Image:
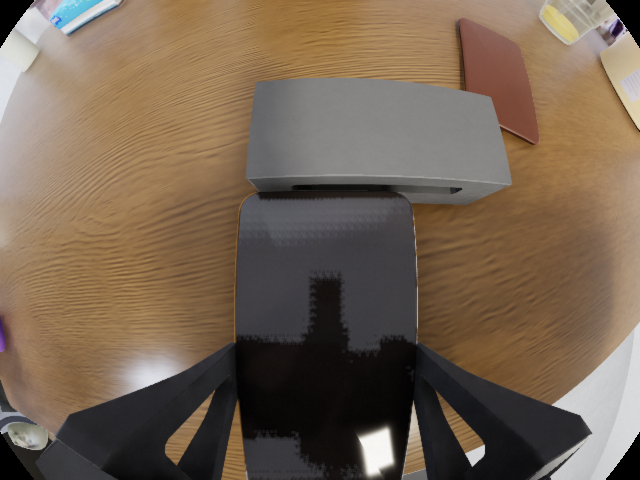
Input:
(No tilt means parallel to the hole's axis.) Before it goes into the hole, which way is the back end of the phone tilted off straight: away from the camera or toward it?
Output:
The back end is tilted 6° toward the camera.
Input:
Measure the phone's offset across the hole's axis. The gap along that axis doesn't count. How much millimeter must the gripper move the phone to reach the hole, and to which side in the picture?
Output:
23.8 mm to the right
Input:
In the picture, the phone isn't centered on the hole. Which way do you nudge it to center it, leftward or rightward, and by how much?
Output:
Rightward, 23.8 mm
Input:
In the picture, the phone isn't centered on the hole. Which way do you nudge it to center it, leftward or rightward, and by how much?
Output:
Rightward, 23.8 mm
